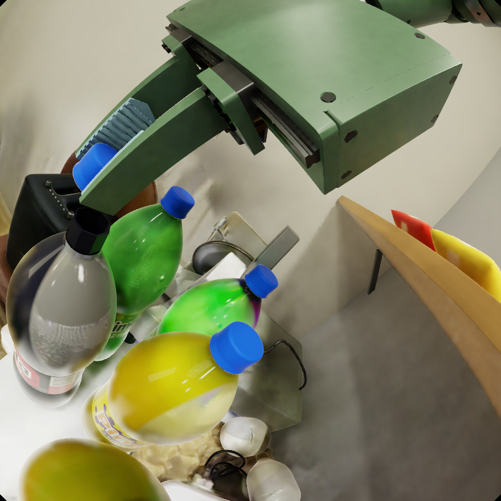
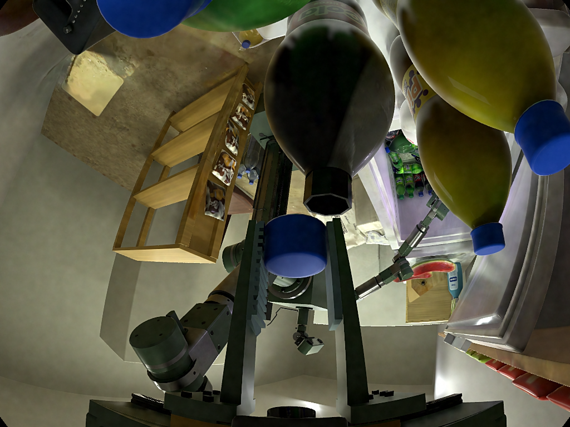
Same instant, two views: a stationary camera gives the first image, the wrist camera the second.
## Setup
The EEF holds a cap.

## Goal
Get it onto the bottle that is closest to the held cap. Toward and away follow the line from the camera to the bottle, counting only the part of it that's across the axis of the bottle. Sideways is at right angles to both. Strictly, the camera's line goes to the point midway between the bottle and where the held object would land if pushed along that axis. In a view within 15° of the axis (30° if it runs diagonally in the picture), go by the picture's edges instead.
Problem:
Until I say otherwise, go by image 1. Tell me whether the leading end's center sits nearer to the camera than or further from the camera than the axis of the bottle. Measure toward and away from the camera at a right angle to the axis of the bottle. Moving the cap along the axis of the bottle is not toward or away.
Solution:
further
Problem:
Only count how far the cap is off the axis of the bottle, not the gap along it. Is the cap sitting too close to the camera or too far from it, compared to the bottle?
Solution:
Too far
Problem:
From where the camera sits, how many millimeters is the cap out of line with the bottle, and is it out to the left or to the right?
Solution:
9.1 mm, to the left
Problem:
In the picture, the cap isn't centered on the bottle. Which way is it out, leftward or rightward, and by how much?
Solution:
Leftward, 9.1 mm
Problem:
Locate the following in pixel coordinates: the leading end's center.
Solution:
(93, 182)
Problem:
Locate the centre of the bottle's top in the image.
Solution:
(92, 220)
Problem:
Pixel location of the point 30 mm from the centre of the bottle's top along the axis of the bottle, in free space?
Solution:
(113, 178)
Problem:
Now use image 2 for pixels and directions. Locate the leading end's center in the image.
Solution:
(295, 233)
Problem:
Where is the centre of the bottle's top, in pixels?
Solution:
(327, 205)
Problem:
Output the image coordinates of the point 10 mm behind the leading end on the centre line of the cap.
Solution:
(295, 250)
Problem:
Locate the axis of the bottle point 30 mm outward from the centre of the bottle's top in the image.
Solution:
(324, 263)
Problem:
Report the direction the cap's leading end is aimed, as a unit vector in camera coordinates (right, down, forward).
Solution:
[0.01, -0.79, 0.62]
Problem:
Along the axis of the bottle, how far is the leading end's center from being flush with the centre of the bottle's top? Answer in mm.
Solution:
15.5 mm
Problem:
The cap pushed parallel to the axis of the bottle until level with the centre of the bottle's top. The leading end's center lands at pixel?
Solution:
(298, 205)
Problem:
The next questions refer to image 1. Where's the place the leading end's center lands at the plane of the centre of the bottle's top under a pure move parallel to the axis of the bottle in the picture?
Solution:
(84, 202)
